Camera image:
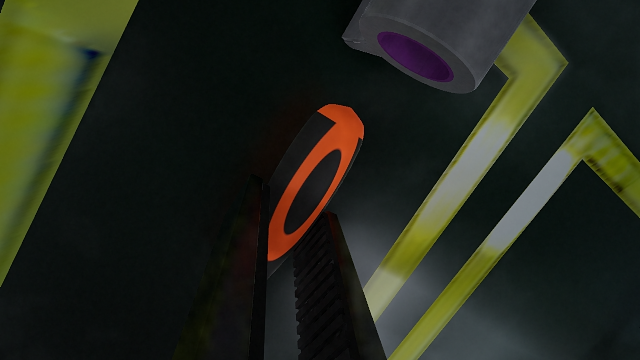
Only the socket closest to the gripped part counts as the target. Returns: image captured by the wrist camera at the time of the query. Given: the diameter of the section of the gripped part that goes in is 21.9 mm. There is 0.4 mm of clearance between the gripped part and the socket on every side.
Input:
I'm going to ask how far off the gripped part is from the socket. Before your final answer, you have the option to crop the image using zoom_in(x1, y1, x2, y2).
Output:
zoom_in(210, 0, 570, 360)
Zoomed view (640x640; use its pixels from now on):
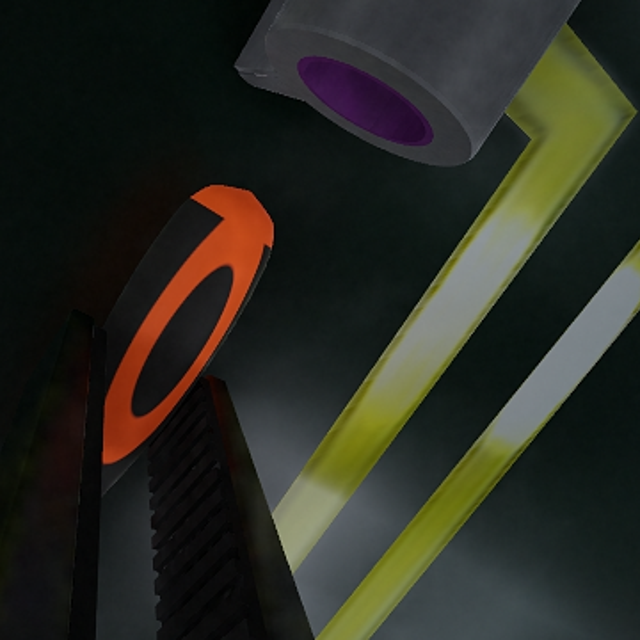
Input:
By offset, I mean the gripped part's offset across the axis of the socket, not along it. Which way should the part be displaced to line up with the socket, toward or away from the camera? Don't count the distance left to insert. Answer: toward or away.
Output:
toward
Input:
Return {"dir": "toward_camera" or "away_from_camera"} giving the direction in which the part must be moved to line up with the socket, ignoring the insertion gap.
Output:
{"dir": "toward_camera"}
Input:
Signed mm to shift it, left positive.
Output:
-9 mm
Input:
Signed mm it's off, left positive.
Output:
9 mm
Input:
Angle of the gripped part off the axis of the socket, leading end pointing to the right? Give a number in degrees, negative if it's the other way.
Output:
0
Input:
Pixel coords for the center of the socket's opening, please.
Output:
[362, 104]
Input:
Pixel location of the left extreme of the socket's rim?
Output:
[304, 67]
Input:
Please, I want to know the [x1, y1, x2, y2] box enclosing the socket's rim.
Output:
[304, 61, 425, 142]
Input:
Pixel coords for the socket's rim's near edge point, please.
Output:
[379, 84]
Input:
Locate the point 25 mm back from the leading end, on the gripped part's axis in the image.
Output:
[182, 302]
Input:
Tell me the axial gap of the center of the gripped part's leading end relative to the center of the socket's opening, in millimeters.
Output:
21
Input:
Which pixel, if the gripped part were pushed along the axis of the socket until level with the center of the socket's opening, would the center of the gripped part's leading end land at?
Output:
[311, 91]
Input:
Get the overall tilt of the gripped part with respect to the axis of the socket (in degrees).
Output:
0
